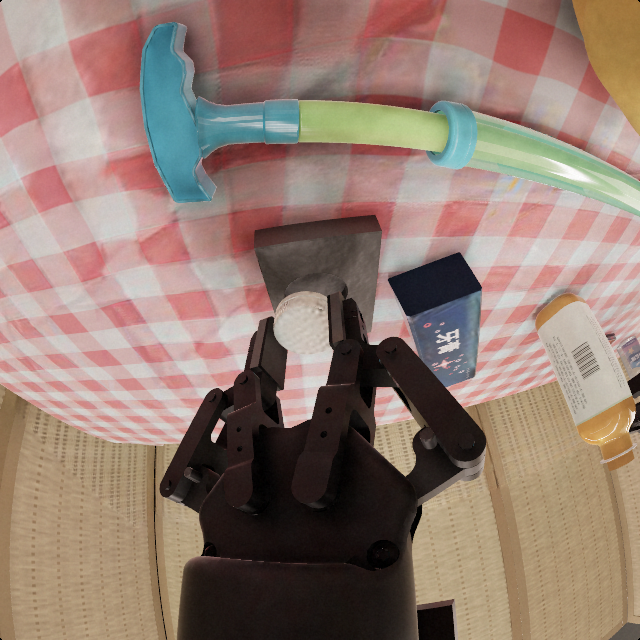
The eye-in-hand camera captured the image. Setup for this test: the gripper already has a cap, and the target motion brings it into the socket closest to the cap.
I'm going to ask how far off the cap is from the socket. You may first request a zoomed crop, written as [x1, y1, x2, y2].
[210, 220, 370, 380]
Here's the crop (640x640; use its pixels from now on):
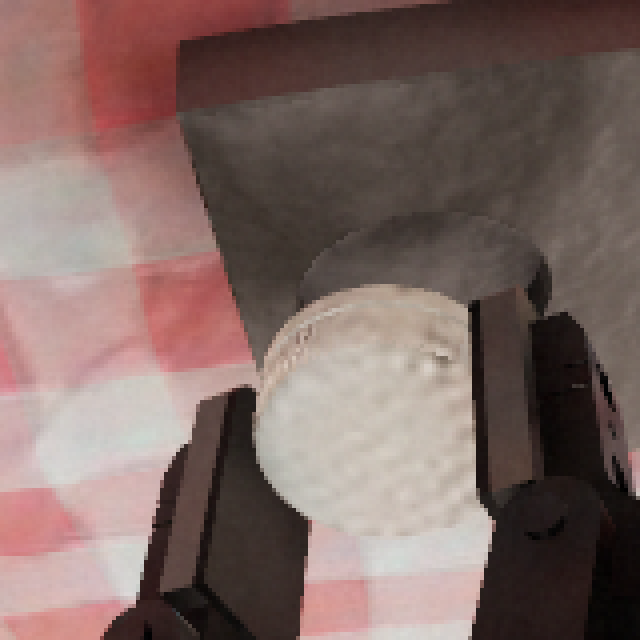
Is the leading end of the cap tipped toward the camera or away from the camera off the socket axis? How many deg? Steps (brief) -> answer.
Leading end at (389, 387)
10 mm back along its center line: (386, 436)
If it were straight, that would be at (396, 447)
The difference has a component of 10.3 px toward the camera
At about 4.02 px/mm, that's 10.3 / 4.02 = 2.6 mm
Its tail end leans asin(2.6 / 10) = 15° that way, so its leading end points away from the camera
Answer: 15 degrees away
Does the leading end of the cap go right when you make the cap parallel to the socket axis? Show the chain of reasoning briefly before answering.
Leading end at (389, 387)
10 mm back along its center line: (386, 436)
If it were straight, that would be at (396, 447)
The difference has a component of 8.3 px left
At about 7.42 px/mm, that's 8.3 / 7.42 = 1.1 mm
Its tail end leans asin(1.1 / 10) = 6° that way, so its leading end points right
Answer: no
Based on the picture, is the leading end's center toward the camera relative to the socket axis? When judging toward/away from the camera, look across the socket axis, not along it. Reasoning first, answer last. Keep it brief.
Leading end at (389, 387), socket at (424, 301)
Gap along the axis ≈ 20.1 mm
Pushed straight in, it lands at (376, 278)
Its miss has a component of 29.3 px toward the camera
Scale that way ≈ 4.2 px/mm
Offset = 29.3 / 4.2 = 7.0 mm
Answer: yes
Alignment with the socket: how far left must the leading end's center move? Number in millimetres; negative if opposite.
-6.7
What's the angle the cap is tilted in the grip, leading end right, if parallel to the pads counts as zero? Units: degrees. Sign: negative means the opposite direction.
0
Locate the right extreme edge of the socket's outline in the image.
(552, 285)
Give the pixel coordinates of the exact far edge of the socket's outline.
(432, 376)
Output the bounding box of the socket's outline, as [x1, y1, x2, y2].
[294, 212, 552, 378]
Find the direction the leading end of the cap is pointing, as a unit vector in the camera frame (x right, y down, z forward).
[0.01, -0.66, 0.76]
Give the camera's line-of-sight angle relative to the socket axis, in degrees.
51
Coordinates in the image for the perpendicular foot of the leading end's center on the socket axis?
(440, 408)
